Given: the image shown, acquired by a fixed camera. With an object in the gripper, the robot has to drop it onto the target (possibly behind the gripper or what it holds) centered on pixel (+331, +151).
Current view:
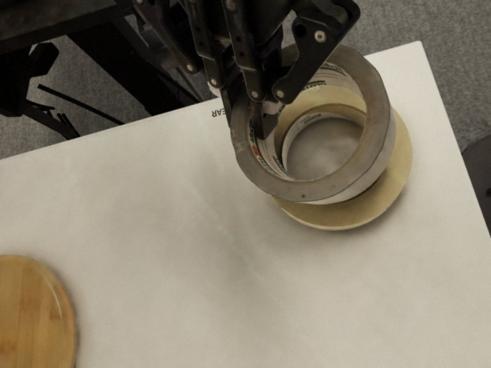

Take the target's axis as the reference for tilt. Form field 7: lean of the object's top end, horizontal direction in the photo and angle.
Left, 12.6°
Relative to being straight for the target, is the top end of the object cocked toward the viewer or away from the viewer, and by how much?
Toward the viewer, 7.5°
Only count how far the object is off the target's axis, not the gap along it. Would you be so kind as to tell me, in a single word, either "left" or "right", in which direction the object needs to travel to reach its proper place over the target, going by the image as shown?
right
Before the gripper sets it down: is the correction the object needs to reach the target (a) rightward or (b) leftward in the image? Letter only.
a
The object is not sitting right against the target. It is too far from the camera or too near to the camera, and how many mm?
Too far from the camera, by 8 mm.
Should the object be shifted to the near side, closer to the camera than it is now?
Yes
